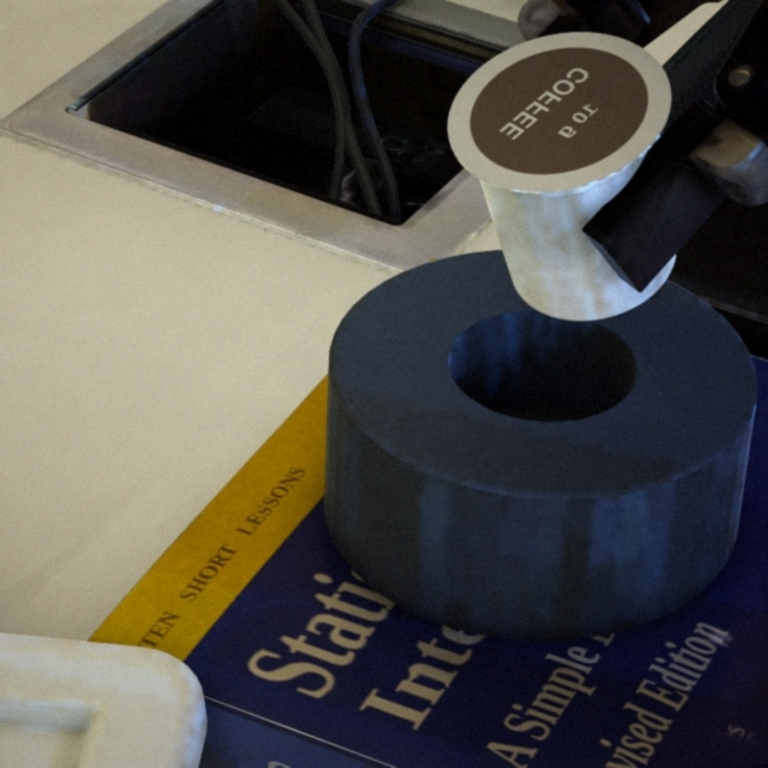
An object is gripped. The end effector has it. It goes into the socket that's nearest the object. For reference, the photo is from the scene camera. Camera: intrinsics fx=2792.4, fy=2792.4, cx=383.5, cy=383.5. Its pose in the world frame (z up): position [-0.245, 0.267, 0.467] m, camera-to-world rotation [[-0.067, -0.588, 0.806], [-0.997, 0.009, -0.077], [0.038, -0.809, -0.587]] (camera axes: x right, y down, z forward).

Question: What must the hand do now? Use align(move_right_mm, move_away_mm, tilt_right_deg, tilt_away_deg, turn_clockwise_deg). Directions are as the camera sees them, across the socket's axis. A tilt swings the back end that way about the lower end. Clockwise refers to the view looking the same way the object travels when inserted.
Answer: align(-9.4, 12.4, 13, 14, 0)
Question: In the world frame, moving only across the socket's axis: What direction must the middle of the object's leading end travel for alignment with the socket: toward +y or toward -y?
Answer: +y
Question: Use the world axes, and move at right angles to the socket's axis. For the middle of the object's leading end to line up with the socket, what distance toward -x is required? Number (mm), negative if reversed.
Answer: -14
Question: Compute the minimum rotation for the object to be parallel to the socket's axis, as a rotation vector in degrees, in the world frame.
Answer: [15, 11, 0]
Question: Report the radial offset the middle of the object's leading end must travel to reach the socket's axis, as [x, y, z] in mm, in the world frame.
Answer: [13.8, 7.1, 0.0]
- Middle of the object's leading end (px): [593, 260]
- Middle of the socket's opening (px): [543, 364]
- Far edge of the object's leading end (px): [594, 201]
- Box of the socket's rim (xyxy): [448, 310, 637, 421]
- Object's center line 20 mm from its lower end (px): [579, 198]
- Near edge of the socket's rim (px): [537, 421]
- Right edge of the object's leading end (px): [677, 255]
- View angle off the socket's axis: 54.7°
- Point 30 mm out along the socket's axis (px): [552, 257]
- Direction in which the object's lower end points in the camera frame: [0.21, 0.65, 0.73]
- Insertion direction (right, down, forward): [-0.04, 0.81, 0.59]
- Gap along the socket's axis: 38 mm
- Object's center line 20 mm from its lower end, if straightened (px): [601, 184]
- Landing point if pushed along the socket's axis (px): [580, 399]
